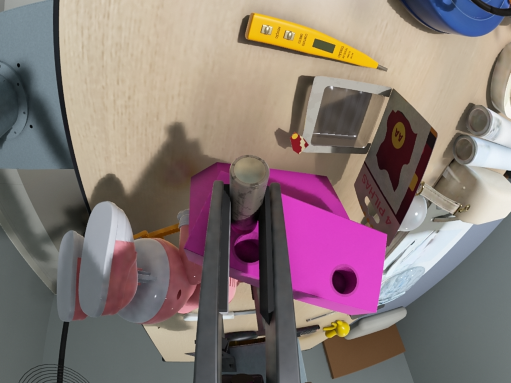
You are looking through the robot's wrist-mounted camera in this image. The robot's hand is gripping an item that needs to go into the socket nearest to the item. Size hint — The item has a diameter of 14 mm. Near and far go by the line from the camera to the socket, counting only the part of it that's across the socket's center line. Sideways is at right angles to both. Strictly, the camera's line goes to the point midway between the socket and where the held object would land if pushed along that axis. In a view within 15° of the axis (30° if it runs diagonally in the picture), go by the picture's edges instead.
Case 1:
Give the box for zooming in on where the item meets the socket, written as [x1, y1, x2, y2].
[160, 160, 280, 280]
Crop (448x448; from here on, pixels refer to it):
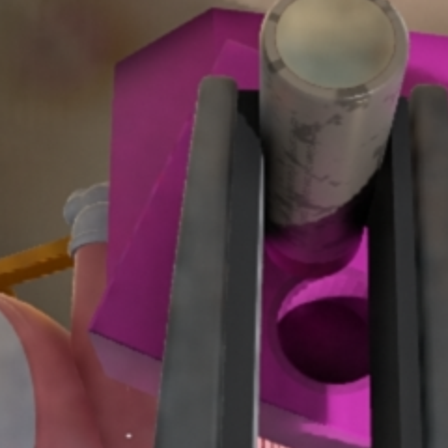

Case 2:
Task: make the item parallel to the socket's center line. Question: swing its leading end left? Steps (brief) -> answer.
Leading end at (311, 235)
50 mm back along its center line: (335, 37)
If it were straight, that would be at (374, 44)
The difference has a component of 38.9 px left
At about 10.69 px/mm, that's 38.9 / 10.69 = 3.6 mm
Its back end leans asin(3.6 / 50) = 4° that way, so its leading end points right
So: yes

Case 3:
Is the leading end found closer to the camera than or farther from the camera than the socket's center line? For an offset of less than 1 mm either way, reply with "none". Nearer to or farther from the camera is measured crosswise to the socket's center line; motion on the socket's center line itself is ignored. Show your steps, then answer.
Leading end at (311, 235), socket at (334, 328)
Gap along the axis ≈ 12.0 mm
Pushed straight in, it lands at (301, 263)
Its miss has a component of 47.0 px farther from the camera
Scale that way ≈ 6.26 px/mm
Offset = 47.0 / 6.26 = 7.5 mm
So: farther

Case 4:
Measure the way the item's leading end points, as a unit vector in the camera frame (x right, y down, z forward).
[-0.09, 0.48, 0.87]

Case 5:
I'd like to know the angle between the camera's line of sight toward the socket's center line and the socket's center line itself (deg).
17

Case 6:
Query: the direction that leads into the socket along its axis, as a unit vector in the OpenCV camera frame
[-0.16, 0.47, 0.87]
